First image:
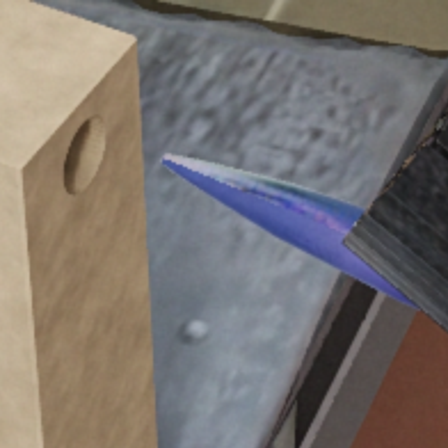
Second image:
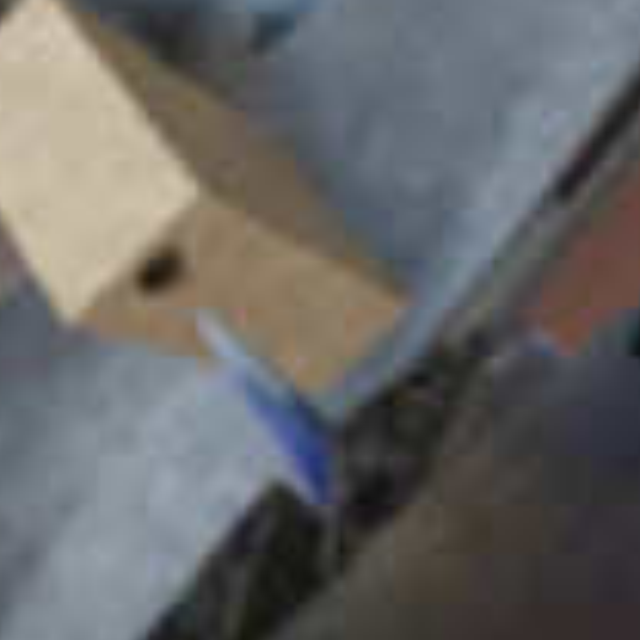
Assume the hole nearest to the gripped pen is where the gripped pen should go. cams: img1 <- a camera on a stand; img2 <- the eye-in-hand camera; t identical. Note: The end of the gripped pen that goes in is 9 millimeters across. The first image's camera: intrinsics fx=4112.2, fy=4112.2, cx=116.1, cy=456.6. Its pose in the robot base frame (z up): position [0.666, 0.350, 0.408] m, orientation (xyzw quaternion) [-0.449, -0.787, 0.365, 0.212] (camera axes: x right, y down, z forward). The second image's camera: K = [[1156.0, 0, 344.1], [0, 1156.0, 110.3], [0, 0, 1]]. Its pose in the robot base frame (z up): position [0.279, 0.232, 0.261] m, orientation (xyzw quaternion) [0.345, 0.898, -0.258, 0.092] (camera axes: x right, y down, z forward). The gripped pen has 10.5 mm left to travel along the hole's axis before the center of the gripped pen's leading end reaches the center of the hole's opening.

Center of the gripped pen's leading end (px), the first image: (163, 158)
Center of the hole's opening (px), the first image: (84, 155)
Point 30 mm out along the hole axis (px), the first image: (298, 230)
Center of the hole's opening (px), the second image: (167, 269)
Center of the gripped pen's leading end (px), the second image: (198, 309)
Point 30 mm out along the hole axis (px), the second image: (273, 420)
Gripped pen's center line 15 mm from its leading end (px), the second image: (262, 386)
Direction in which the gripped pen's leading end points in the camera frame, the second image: [-0.64, -0.64, 0.42]
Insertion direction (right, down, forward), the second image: [-0.57, -0.63, 0.53]
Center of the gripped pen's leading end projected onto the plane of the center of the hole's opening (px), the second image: (163, 259)
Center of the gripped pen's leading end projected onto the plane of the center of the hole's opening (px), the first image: (89, 132)
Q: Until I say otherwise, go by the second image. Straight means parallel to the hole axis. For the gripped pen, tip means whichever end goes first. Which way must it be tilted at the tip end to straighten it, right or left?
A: right
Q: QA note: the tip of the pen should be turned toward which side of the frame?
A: Right
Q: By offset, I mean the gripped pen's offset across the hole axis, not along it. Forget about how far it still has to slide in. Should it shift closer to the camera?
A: No
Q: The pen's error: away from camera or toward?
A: Toward the camera.
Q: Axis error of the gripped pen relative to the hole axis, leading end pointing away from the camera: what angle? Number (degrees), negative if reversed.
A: -6
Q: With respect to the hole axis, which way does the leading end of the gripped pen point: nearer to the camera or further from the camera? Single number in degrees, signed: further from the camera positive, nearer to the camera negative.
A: -6
